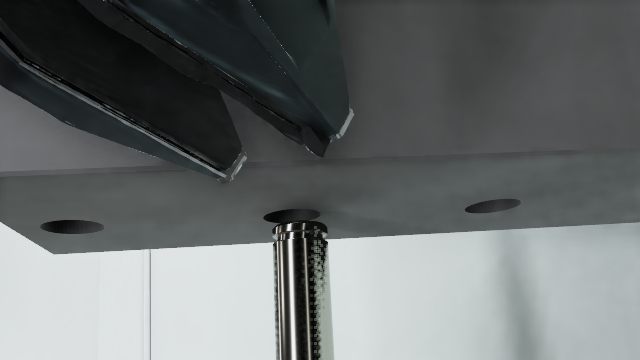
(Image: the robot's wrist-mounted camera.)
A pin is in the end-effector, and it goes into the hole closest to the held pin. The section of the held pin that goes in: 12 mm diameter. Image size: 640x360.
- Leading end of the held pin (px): (299,226)
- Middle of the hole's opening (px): (292,216)
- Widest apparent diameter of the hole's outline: 58 px
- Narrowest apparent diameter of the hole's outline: 14 px
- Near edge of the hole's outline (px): (291,209)
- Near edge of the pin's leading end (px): (299,219)
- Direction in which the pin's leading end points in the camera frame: [-0.05, -0.95, 0.30]
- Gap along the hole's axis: 3 mm
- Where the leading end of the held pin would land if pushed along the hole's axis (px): (298,214)
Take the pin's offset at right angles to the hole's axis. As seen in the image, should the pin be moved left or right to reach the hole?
Left
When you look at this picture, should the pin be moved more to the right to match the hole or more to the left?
left
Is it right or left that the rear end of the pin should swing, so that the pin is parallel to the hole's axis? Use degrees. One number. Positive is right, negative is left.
1.6
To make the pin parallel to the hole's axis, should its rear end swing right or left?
Right
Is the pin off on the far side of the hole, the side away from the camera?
No
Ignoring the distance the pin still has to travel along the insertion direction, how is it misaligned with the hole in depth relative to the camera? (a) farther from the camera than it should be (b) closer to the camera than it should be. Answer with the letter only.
b
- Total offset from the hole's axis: 2 mm
